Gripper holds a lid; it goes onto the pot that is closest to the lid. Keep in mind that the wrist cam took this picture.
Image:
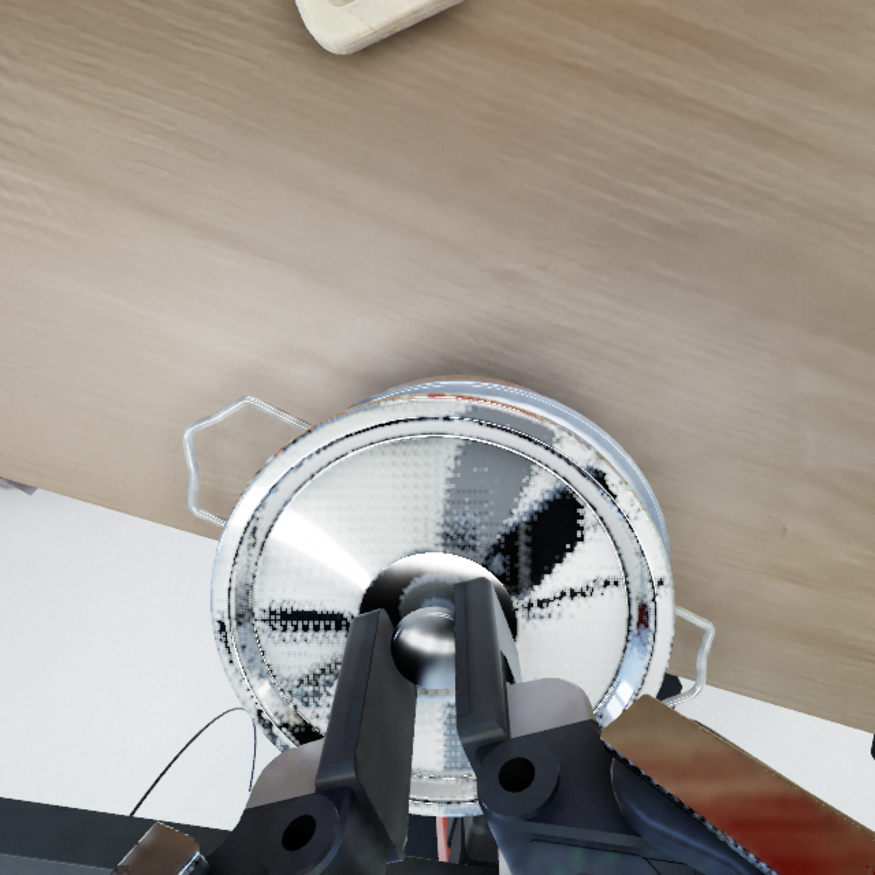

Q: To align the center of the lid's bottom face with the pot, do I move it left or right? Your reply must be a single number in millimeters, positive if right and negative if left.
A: 4.1
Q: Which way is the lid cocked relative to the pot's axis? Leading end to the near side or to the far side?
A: far side
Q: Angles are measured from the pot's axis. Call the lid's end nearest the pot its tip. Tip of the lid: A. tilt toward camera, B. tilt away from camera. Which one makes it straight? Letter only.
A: A
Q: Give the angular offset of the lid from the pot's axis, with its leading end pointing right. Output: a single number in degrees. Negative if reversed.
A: 1.5
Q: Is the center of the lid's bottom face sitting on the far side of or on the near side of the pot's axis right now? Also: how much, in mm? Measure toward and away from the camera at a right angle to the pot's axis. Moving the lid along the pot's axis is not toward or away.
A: 0.2 mm to the far side
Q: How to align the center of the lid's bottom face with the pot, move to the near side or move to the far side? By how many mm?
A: 0.2 mm to the near side
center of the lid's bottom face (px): x=438, y=616
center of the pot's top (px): x=457, y=584
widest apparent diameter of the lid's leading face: 395 px
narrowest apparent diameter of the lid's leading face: 354 px
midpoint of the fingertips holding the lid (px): x=435, y=633
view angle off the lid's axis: 30.5°
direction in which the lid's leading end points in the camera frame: [0.06, -0.23, 0.97]
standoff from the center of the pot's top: 12.2 mm
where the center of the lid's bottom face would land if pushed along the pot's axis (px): x=440, y=584
